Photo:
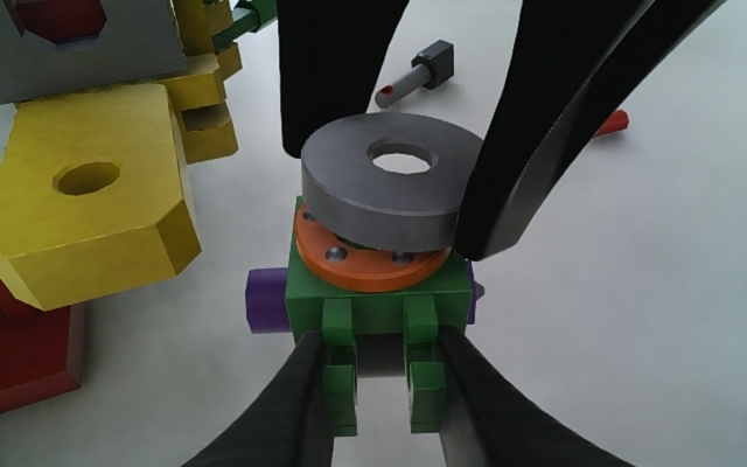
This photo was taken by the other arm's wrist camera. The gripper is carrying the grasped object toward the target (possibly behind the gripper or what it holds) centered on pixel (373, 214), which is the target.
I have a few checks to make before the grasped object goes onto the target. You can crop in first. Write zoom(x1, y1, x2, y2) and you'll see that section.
zoom(210, 90, 570, 450)
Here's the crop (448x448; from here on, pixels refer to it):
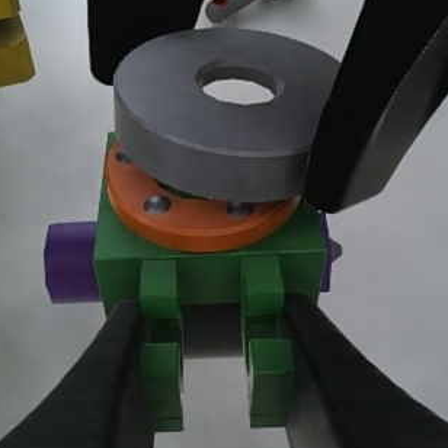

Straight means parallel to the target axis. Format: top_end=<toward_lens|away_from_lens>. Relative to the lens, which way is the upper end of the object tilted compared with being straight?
top_end=away_from_lens

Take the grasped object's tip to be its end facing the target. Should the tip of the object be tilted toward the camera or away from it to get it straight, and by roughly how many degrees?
Away from the camera, 6°

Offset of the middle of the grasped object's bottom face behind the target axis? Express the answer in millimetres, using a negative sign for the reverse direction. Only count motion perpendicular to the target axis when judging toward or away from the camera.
2.5

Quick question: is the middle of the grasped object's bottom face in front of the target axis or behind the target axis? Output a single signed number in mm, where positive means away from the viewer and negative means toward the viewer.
2.5

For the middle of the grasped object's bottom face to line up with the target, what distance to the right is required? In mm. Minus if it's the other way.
-6.3

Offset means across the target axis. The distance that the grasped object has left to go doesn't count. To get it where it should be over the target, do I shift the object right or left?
left
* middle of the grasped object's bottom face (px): (234, 127)
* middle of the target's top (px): (203, 155)
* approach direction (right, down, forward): [0.03, 0.72, 0.69]
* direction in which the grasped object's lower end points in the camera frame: [-0.06, 0.79, 0.61]
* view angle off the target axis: 48 degrees
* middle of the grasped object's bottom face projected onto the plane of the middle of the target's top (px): (234, 146)
